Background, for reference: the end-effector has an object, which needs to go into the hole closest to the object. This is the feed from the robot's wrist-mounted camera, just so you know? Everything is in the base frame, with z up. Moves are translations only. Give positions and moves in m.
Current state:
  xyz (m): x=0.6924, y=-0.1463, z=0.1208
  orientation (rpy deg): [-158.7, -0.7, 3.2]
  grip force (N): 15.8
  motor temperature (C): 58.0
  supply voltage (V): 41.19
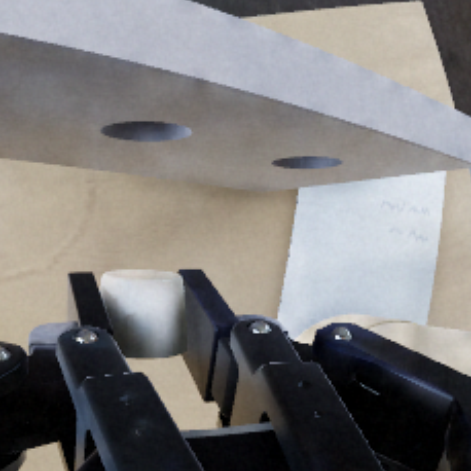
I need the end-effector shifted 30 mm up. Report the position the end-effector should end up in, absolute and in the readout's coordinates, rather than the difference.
x=0.6924, y=-0.1463, z=0.1508
